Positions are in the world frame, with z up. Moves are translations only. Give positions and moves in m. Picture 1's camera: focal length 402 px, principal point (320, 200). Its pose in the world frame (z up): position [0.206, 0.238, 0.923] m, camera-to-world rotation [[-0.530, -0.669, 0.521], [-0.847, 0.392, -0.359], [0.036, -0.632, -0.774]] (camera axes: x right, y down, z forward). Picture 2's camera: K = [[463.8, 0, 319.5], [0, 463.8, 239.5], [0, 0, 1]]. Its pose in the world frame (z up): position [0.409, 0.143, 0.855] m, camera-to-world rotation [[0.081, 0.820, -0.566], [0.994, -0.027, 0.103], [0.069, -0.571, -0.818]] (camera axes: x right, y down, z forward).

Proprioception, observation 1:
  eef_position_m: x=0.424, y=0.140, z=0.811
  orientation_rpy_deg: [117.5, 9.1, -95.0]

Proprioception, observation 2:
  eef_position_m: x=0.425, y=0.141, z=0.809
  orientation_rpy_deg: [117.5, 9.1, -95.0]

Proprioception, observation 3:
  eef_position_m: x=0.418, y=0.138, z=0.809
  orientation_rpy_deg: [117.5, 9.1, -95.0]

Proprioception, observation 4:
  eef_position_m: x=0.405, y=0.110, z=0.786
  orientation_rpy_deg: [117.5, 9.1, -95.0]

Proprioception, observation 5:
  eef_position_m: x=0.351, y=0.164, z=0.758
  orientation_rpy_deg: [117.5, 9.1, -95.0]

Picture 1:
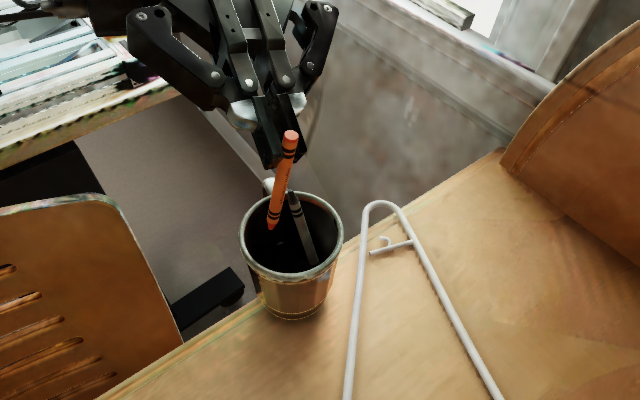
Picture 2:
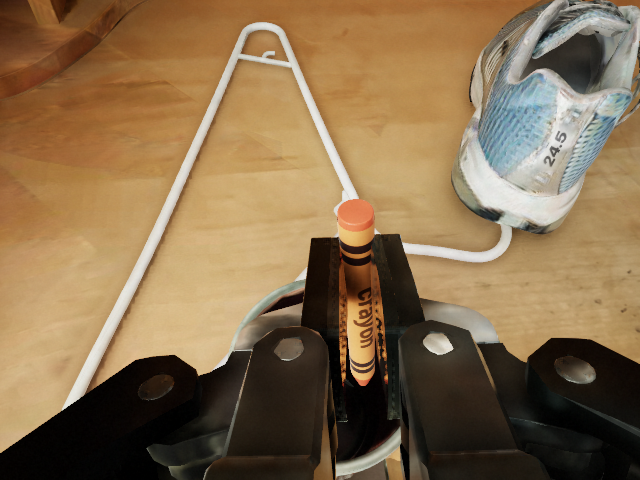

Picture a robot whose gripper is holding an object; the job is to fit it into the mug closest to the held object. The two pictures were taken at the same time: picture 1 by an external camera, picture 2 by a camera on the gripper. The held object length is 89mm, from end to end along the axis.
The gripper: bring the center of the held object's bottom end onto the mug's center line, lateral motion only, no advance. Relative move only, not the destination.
x=-0.008, y=-0.012, z=0.000
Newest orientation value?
[117.5, 9.1, -95.0]
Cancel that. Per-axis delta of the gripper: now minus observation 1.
x=-0.073, y=0.024, z=-0.053
